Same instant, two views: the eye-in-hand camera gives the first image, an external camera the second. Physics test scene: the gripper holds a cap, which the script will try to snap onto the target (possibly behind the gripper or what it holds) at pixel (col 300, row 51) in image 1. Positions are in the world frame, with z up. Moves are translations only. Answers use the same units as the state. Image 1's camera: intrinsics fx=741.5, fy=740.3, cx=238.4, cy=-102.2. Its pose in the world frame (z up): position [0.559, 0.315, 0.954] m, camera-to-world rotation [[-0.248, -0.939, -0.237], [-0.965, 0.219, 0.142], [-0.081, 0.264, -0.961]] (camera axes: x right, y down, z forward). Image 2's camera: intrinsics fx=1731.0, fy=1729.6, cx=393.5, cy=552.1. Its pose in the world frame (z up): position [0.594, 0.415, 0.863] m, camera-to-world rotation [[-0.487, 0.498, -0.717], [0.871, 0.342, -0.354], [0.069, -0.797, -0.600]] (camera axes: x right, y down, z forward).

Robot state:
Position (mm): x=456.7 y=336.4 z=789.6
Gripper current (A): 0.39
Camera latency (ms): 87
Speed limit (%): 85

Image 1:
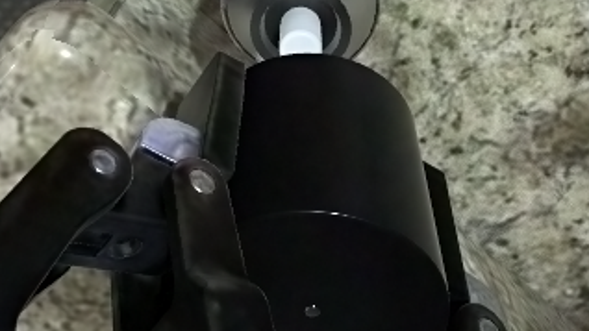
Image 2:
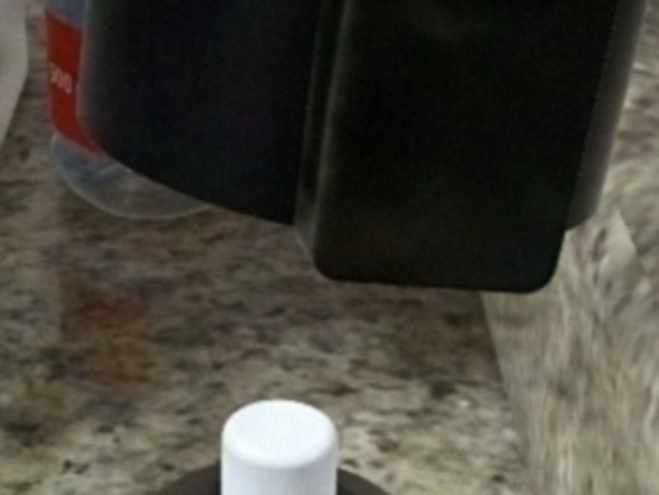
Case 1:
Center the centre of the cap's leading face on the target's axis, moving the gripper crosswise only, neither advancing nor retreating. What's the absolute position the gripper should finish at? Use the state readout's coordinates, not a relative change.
x=466.6 y=336.5 z=789.6

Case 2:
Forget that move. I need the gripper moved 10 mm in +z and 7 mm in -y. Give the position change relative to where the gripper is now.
x=0.0 y=-7.0 z=10.0

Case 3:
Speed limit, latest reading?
85%
